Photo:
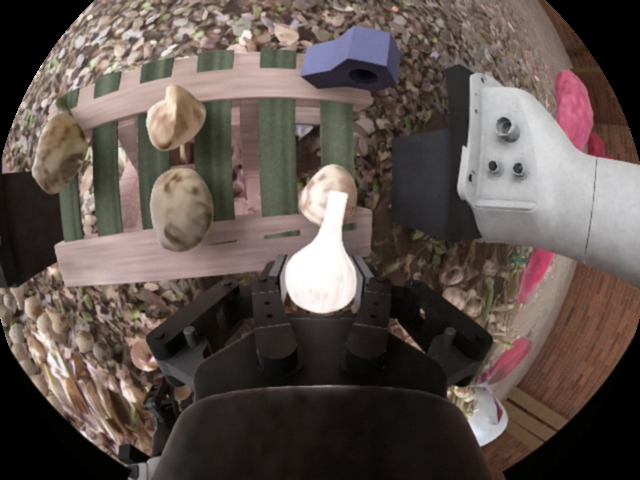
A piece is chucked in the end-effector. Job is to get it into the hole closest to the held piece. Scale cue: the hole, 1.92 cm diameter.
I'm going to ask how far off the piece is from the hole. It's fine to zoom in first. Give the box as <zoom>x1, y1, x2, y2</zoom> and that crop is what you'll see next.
<zoom>140, 40, 430, 330</zoom>
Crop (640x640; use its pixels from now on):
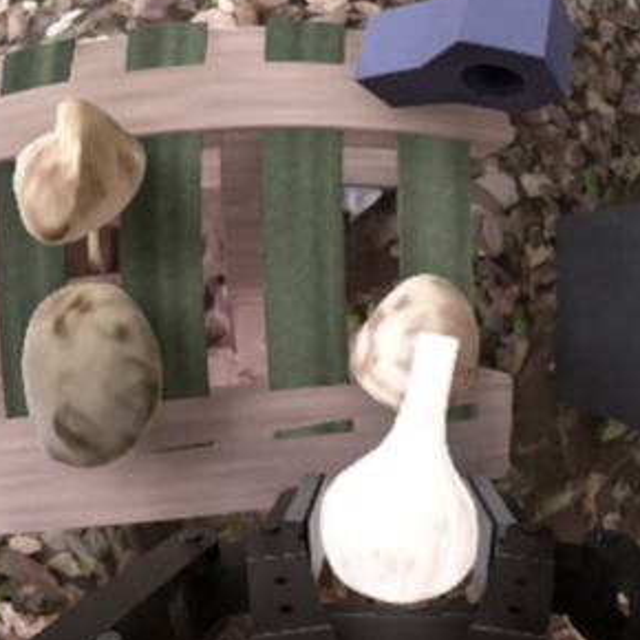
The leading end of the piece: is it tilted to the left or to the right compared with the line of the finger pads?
right
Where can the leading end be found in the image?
(439, 334)
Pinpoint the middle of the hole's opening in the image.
(493, 81)
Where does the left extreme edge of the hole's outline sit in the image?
(460, 75)
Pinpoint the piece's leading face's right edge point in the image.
(459, 338)
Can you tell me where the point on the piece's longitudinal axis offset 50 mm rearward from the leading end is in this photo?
(404, 506)
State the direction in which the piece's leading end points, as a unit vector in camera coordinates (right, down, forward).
[0.19, -0.96, -0.22]
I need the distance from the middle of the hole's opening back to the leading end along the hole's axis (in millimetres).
78.5 mm
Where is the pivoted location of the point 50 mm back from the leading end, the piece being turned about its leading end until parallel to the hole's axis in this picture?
(405, 507)
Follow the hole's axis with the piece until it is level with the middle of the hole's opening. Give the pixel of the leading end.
(485, 80)
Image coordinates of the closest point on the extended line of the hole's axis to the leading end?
(447, 336)
